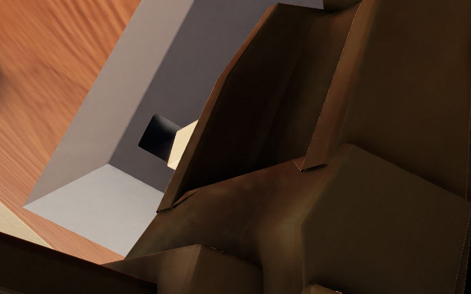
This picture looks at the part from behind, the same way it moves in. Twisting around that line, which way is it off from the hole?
Counterclockwise.

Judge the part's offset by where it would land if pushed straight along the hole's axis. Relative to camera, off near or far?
Near

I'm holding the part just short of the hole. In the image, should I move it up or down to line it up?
up
